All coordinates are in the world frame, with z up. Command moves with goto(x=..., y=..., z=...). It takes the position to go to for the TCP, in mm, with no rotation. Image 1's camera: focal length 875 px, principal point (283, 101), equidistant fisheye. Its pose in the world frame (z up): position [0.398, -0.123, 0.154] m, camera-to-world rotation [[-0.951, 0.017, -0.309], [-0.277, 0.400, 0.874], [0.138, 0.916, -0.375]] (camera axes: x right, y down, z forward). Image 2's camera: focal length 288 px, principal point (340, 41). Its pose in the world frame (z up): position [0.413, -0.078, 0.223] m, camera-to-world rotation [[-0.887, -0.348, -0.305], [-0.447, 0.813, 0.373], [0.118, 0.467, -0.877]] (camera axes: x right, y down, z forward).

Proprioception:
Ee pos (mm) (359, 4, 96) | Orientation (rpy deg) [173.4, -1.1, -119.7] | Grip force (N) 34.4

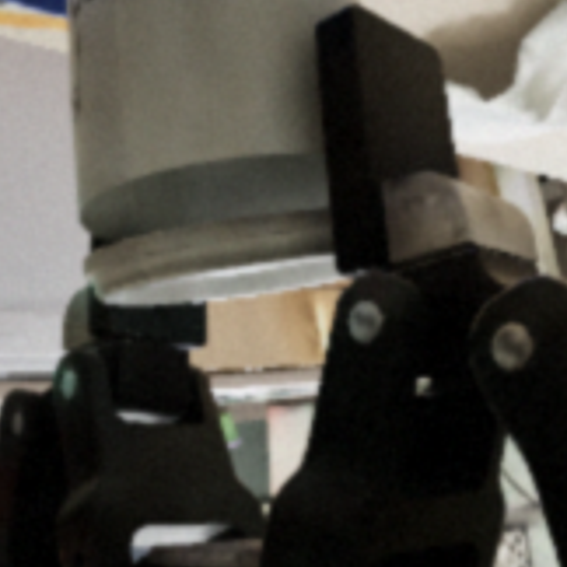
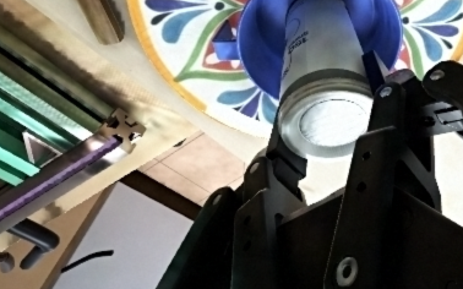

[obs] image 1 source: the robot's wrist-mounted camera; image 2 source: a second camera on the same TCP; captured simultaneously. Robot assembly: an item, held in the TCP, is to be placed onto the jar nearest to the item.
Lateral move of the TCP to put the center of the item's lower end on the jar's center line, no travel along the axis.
goto(x=359, y=5, z=96)
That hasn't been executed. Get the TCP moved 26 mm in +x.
goto(x=385, y=4, z=96)
